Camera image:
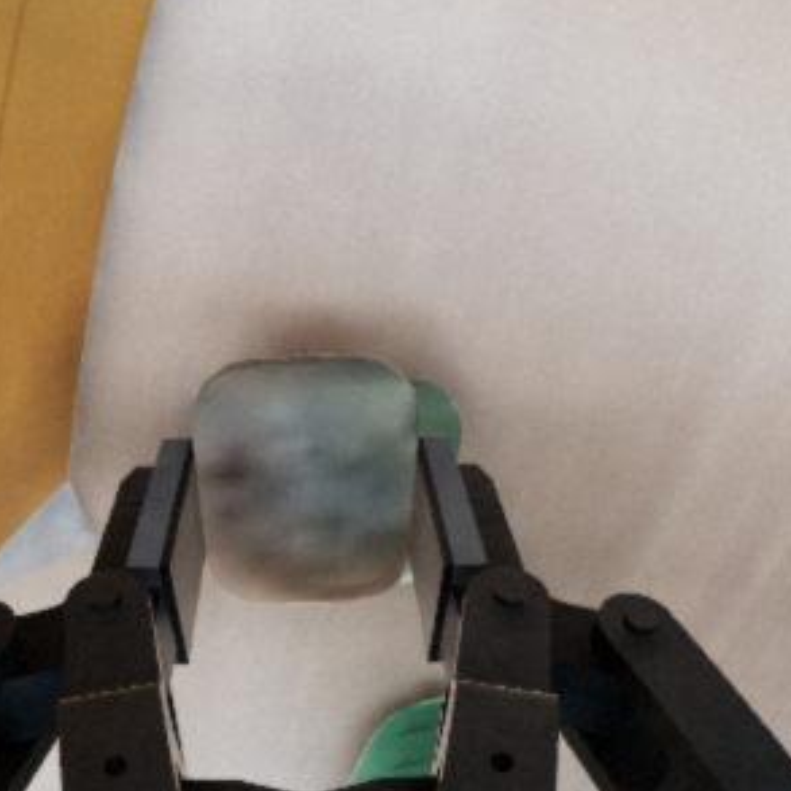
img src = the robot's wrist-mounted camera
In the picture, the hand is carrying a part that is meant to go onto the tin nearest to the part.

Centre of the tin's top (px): [370, 496]
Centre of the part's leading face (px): [305, 486]
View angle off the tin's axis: 36°
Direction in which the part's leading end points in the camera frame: [-0.03, -0.61, 0.79]
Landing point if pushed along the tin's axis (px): [303, 430]
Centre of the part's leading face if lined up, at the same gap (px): [379, 556]
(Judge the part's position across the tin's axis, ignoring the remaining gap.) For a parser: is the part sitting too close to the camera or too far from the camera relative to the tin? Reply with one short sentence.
It is too close to the camera.
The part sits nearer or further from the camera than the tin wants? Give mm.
Nearer, 18.5 mm.
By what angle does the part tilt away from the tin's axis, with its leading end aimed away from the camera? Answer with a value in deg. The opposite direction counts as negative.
0
